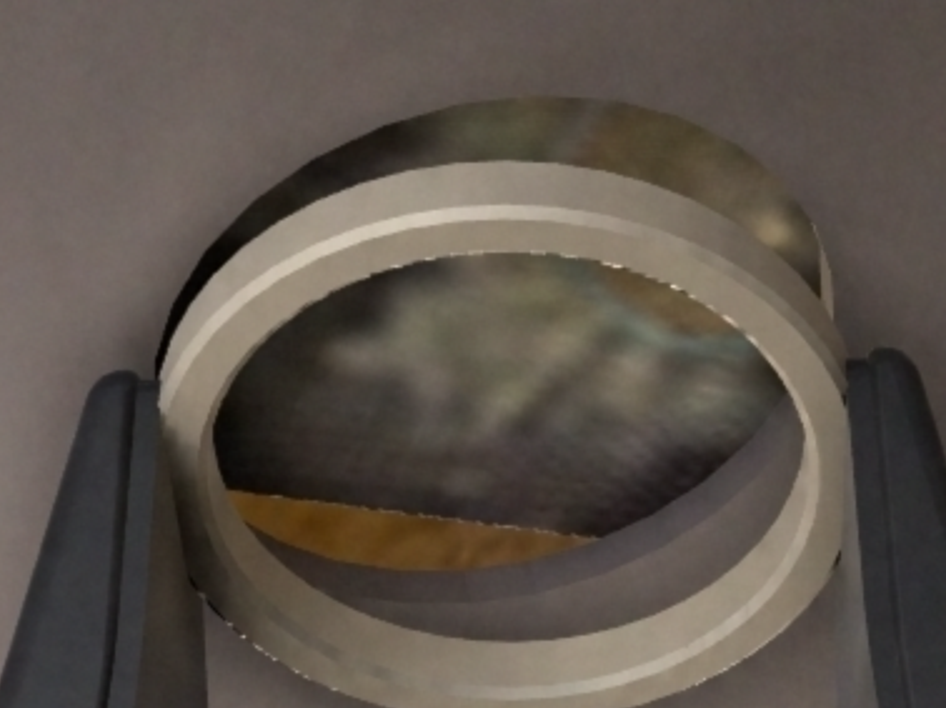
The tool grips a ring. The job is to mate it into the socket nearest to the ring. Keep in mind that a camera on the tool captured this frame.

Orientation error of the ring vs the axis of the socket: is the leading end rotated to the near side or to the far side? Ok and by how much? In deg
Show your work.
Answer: If it were straight, the ring would be seen about 46° from end-on
It's seen about 43° from end-on
Its rear end leans 46 - 43 = 3° to the near side, so its leading end points to the far side
Final answer: 3° to the far side

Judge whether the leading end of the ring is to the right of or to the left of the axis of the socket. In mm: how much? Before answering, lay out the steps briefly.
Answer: Leading end at (510, 436), socket at (501, 367)
Gap along the axis ≈ 4.4 mm
Pushed straight in, it lands at (492, 367)
Its miss has a component of 7.9 px left
Scale that way ≈ 22.59 px/mm
Offset = 7.9 / 22.59 = 0.3 mm
Final answer: 0.3 mm left

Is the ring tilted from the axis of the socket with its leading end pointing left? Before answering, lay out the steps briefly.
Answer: Leading end at (510, 436)
10 mm back along its center line: (509, 602)
If it were straight, that would be at (555, 604)
The difference has a component of 43.5 px left
At about 24.44 px/mm, that's 43.5 / 24.44 = 1.8 mm
Its rear end leans asin(1.8 / 10) = 10° that way, so its leading end points right
Final answer: no

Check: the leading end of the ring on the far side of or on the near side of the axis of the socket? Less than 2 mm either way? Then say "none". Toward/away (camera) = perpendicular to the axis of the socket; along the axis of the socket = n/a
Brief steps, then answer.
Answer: Leading end at (510, 436), socket at (501, 367)
Gap along the axis ≈ 4.4 mm
Pushed straight in, it lands at (492, 367)
Its miss has a component of 3.0 px to the near side
Scale that way ≈ 16.09 px/mm
Offset = 3.0 / 16.09 = 0.2 mm
Final answer: none

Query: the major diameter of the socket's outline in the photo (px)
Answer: 691

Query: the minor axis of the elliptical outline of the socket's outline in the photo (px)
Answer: 492

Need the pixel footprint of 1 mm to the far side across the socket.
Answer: 16.1

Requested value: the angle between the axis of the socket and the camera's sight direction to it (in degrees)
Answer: 44

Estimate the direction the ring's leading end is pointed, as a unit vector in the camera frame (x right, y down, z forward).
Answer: [-0.05, -0.68, 0.74]

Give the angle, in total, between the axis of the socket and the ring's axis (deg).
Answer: 11
